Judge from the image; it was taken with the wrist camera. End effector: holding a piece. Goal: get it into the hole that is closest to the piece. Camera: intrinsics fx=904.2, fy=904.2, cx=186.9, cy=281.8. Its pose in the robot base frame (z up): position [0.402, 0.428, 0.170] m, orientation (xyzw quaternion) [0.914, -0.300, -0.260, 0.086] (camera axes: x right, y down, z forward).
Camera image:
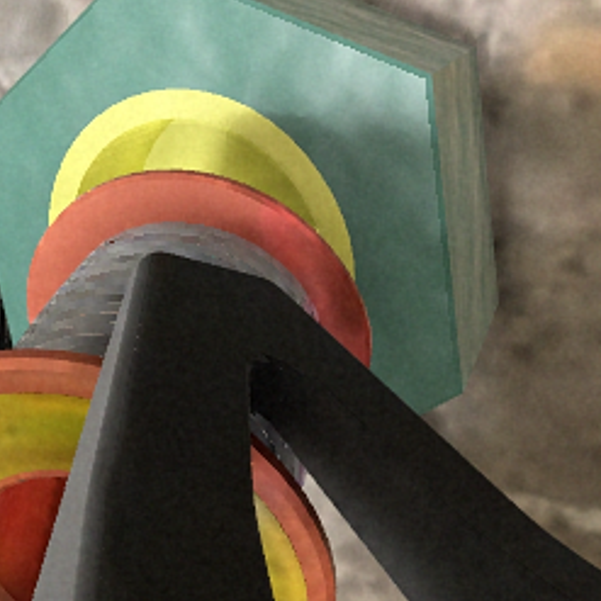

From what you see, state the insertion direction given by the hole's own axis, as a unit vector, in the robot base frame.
[0.00, 0.00, -1.00]
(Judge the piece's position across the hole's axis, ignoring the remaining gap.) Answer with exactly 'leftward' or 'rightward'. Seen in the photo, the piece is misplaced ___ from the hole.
rightward
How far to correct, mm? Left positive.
15.7 mm
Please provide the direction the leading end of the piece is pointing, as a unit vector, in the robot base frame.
[-0.02, 0.25, -0.97]
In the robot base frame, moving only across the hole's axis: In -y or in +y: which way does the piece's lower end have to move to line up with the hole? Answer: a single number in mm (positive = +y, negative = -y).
8.7
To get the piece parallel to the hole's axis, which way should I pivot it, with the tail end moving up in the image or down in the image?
up
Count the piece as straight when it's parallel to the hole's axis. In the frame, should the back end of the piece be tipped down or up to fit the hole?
up
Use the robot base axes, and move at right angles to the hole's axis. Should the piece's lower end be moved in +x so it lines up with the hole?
no
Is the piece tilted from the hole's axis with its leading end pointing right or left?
left
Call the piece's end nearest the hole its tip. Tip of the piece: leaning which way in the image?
Left
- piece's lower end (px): x=195, y=326
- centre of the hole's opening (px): x=190, y=256
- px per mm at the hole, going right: 5.3
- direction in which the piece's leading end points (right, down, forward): [0.25, -0.49, 0.83]
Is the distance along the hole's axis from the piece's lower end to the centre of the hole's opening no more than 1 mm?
no
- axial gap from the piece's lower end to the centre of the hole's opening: 32.4 mm
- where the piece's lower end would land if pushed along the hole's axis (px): x=277, y=256
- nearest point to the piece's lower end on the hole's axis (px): x=94, y=321
